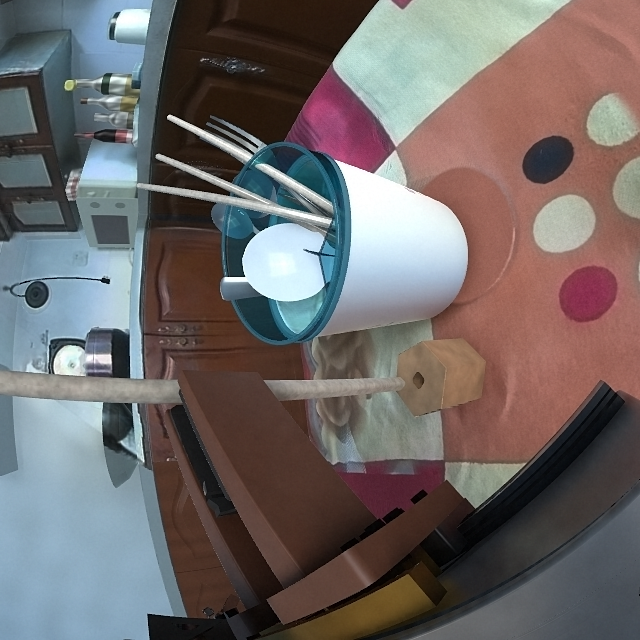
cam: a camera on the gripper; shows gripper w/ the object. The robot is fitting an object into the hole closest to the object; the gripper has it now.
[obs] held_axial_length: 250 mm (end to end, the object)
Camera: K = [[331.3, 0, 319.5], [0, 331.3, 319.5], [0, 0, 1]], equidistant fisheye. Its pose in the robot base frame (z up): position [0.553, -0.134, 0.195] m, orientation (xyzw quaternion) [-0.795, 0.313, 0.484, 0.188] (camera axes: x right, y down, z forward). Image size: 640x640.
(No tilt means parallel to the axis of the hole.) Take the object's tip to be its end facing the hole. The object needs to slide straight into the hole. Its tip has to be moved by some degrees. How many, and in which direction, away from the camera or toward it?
21 degrees, toward the camera.
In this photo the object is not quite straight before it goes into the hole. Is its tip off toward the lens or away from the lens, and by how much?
Away from the lens, 21°
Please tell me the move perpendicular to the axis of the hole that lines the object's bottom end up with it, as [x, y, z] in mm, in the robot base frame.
[-5.6, 3.2, 0.0]
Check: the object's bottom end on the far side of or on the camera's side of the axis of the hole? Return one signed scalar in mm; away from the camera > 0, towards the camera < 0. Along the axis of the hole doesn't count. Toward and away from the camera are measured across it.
-6
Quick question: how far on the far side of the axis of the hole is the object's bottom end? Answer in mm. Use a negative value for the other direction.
-6
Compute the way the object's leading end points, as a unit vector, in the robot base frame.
[-0.33, 0.14, -0.93]
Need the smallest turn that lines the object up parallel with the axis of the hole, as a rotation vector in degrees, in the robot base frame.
[-8, -20, 0]
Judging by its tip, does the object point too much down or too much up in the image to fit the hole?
down
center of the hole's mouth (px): (418, 380)
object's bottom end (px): (400, 383)
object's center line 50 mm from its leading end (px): (348, 387)
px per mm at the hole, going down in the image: 1.5
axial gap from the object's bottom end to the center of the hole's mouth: 21 mm
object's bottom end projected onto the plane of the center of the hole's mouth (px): (425, 379)
